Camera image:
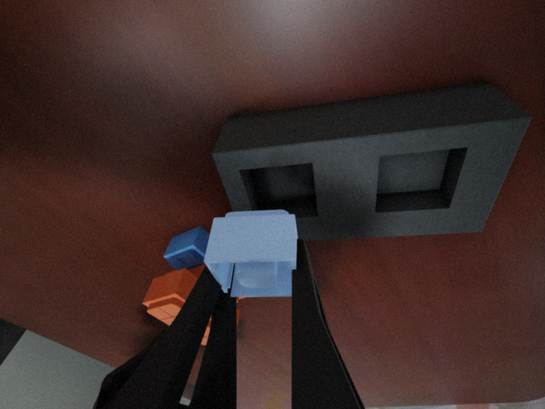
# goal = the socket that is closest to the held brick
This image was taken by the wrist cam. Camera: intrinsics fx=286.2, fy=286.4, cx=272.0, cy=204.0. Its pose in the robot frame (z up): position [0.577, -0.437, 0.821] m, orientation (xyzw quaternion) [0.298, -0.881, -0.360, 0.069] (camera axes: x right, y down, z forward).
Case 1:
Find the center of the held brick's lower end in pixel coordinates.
x=261, y=228

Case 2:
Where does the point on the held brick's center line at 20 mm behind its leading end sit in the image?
x=257, y=271

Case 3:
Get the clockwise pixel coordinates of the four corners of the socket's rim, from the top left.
x=239, y=170, x=312, y=162, x=318, y=216, x=255, y=220

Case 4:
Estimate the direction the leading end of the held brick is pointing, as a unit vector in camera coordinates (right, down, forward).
[0.05, -0.77, 0.64]

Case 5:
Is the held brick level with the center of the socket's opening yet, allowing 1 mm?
no

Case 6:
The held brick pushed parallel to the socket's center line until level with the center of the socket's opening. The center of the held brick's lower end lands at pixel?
x=267, y=193

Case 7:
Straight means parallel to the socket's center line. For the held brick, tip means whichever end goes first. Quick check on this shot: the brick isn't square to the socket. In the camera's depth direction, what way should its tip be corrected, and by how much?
Away from the camera, 7°

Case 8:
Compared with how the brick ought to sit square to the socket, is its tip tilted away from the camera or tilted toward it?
Toward it

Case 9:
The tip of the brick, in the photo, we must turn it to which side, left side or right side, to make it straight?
right

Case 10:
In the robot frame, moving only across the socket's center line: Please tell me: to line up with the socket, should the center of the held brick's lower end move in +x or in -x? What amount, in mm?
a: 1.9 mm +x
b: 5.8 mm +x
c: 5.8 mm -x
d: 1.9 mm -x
c

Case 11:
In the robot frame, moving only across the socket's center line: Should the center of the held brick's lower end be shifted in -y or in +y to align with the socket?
-y

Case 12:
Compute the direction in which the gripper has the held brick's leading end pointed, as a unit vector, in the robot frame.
[0.10, -0.08, -0.99]

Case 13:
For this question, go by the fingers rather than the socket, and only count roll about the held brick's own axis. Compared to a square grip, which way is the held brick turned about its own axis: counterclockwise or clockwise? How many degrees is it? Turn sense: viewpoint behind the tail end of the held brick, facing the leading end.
clockwise, 7 degrees

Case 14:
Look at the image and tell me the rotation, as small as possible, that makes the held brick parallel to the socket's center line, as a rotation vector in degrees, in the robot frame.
[5, 6, 0]
